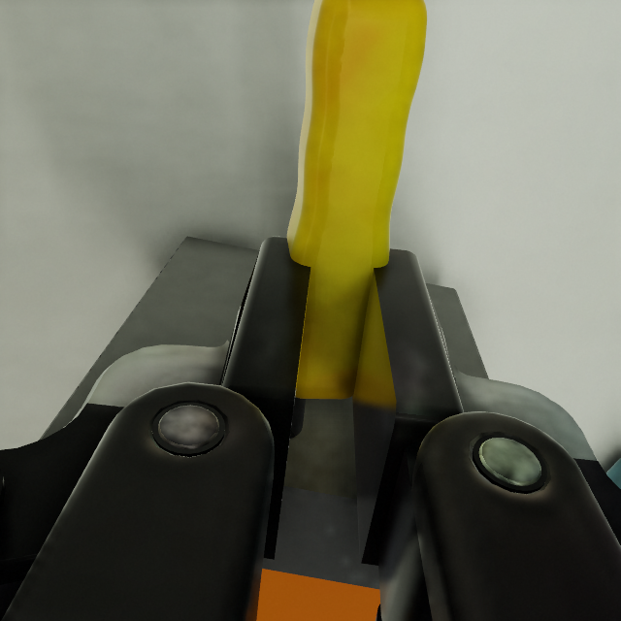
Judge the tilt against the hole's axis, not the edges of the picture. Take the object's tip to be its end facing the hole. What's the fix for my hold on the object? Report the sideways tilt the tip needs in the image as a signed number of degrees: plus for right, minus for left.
-4°
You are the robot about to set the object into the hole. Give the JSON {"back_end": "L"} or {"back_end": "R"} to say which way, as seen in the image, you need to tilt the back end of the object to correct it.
{"back_end": "R"}
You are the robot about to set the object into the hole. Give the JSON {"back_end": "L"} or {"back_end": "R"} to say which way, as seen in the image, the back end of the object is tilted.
{"back_end": "L"}
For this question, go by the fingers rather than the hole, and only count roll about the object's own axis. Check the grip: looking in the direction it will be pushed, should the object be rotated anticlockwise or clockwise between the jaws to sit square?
It should be rotated clockwise between the jaws.
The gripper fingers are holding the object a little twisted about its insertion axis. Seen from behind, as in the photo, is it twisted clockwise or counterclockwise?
Counterclockwise
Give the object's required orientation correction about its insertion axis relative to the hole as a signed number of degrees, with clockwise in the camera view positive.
10°
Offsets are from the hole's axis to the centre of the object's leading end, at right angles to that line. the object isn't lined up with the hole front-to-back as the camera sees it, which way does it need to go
forward, toward the camera
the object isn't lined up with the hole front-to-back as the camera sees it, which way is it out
back, away from the camera
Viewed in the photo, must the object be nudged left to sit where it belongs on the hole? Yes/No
Yes
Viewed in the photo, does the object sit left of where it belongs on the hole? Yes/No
No
